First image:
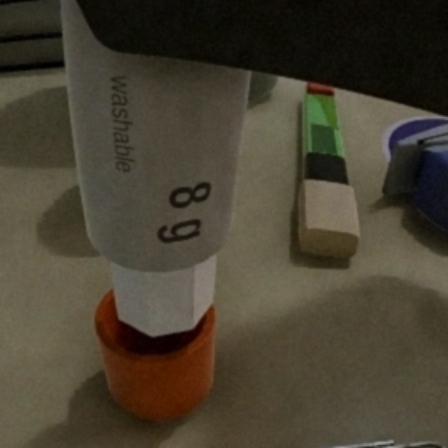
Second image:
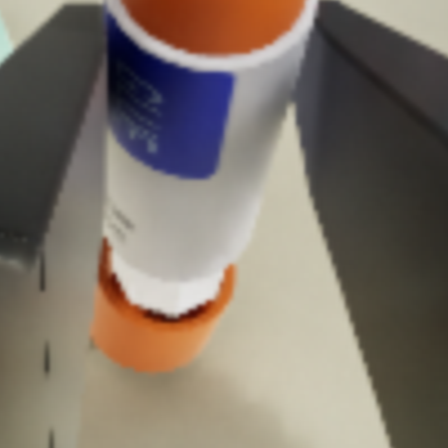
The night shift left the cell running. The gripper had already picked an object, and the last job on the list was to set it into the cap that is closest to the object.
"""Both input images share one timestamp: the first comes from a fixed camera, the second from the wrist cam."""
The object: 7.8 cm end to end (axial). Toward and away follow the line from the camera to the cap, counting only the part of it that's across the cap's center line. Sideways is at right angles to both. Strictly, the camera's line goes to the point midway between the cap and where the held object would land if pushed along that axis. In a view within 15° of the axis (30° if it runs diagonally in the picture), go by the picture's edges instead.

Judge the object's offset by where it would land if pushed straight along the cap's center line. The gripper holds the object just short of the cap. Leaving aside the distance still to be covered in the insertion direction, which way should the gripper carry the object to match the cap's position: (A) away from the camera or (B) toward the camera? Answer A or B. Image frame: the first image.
A

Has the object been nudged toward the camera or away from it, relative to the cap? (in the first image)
Toward it

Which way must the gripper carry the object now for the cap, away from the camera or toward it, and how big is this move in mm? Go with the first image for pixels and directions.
Away from the camera, 1.1 mm.

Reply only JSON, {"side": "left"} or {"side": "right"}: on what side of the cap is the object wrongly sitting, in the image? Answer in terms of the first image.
{"side": "right"}

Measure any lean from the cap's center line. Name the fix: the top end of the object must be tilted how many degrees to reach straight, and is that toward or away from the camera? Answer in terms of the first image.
6 degrees away from the camera

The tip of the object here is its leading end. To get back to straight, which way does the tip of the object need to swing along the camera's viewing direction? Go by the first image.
Toward the camera

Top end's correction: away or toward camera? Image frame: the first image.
away
